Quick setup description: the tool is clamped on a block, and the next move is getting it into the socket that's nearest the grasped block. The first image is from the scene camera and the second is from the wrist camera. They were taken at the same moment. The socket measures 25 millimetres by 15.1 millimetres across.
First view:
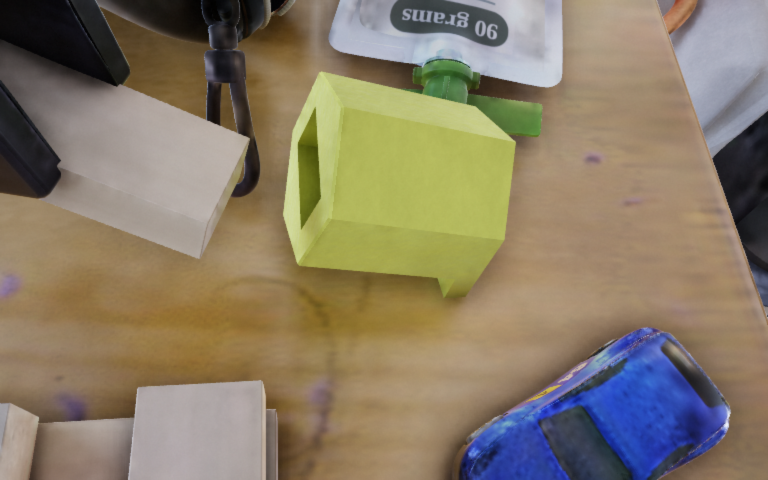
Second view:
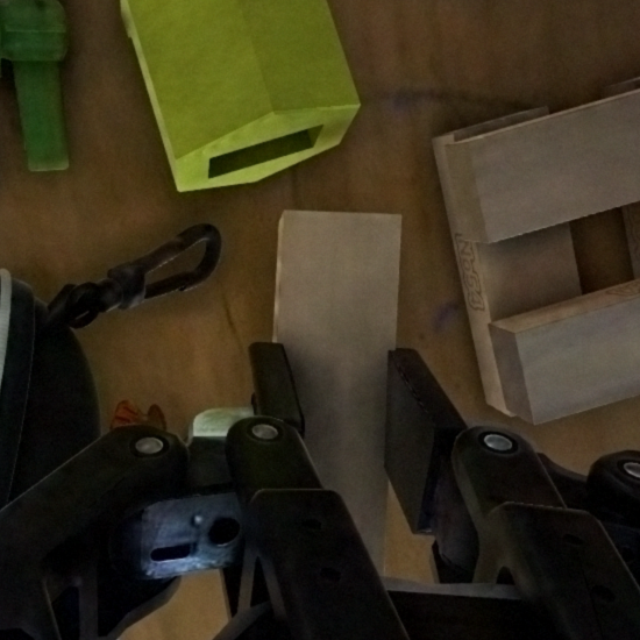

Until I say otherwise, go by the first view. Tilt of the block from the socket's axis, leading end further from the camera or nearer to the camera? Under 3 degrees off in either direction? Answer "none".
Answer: nearer
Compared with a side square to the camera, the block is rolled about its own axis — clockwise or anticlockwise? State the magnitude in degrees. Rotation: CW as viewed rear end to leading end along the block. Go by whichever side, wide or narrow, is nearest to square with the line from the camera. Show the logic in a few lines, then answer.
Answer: Across its leading end, its midline runs from (203, 243) to (245, 158)
Square to the camera, that would run from (204, 251) to (247, 145)
So it's rolled about 35° anticlockwise
Answer: anticlockwise, 35 degrees
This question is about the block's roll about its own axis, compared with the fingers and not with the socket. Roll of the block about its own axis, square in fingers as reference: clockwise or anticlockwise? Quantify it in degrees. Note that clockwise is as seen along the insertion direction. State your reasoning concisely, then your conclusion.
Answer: Across its leading end, its midline runs from (203, 243) to (245, 158)
Square in the fingers, that would run from (203, 244) to (245, 156)
So it's rolled about 4° anticlockwise
Answer: anticlockwise, 4 degrees
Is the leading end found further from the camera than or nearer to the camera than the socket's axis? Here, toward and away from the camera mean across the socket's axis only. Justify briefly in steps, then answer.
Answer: The first view: leading end at (225, 198), socket at (308, 168)
The second view: leading end at (337, 217), socket at (263, 152)
Let g be the gap along the axis, d the offset away from the first view's camera, and s the offset downward in the first view
s ≈ 9.1 mm
In the first view it looks 16.2 mm out along the axis: 0.96 g + 0.26 d - 0.01 s = 16.2
In the second view it looks 10.8 mm across the axis (right is positive): -0.7 d + 0.72 s = 10.8
Solving: g = 18.6 mm, d = -6.1 mm
Answer: nearer
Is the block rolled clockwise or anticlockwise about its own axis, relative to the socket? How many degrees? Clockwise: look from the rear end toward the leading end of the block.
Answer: anticlockwise, 3 degrees
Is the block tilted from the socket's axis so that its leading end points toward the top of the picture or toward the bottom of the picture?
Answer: down
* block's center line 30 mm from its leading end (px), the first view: (83, 141)
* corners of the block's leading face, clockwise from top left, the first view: (250, 137), (240, 176), (199, 260), (207, 224)
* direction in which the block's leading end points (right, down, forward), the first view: [0.91, 0.37, 0.18]
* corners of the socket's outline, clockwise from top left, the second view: (209, 158), (324, 123), (313, 147), (208, 179)
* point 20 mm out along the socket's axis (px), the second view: (290, 238)
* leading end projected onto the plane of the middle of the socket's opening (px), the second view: (311, 138)
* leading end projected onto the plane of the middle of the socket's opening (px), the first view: (310, 209)
